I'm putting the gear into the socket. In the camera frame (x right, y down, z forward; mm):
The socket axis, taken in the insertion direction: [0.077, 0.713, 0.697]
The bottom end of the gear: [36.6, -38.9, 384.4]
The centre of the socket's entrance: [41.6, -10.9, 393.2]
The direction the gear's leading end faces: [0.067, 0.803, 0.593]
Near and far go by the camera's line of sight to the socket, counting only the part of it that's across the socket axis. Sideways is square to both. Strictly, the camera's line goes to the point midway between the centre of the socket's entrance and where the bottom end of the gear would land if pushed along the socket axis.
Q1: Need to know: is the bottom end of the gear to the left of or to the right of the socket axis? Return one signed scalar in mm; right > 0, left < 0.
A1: -3.9

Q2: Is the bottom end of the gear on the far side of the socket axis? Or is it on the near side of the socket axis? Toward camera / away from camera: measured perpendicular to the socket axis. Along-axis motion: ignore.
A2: Far side

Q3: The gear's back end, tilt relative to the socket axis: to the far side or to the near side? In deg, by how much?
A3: 8° to the far side

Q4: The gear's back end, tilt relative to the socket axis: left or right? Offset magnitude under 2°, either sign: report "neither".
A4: neither
